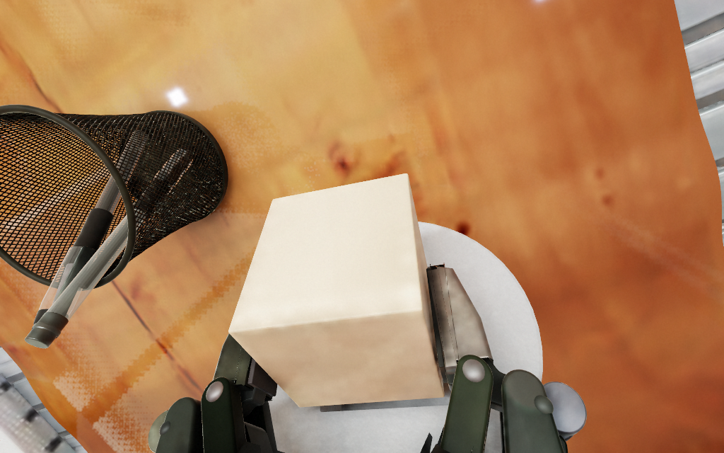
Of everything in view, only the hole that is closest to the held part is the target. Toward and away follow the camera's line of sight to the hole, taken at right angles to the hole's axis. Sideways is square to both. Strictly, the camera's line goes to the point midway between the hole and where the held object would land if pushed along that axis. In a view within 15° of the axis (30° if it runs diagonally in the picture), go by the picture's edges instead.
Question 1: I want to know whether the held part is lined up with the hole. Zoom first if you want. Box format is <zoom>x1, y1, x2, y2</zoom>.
<zoom>240, 103, 590, 453</zoom>
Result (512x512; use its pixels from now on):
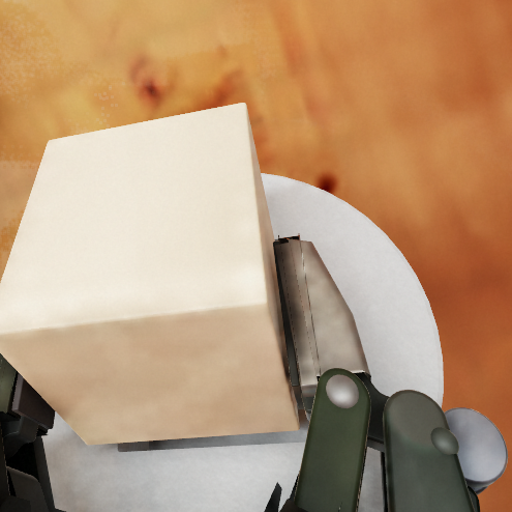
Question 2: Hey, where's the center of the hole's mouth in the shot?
(212, 335)
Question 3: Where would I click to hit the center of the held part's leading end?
(190, 331)
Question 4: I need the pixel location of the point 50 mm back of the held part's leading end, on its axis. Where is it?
(143, 225)
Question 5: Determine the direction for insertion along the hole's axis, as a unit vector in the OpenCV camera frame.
[0.24, 0.60, 0.76]
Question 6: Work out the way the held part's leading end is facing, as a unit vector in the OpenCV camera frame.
[0.25, 0.71, 0.66]
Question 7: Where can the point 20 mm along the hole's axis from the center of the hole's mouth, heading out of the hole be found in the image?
(199, 309)
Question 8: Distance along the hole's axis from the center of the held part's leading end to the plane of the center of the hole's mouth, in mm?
9.7 mm
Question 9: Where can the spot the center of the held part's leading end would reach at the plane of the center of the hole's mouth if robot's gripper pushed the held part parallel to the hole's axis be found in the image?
(197, 343)
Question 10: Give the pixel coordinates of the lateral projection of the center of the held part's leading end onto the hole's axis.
(206, 323)
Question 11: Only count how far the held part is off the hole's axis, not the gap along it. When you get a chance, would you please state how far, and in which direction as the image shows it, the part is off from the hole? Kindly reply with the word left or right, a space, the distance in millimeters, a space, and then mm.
left 5.4 mm
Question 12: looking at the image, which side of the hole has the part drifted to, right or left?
left
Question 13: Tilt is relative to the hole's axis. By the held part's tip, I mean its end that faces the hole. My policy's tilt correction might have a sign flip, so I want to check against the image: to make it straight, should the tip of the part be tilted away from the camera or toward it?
The tip should be tilted away from the camera.
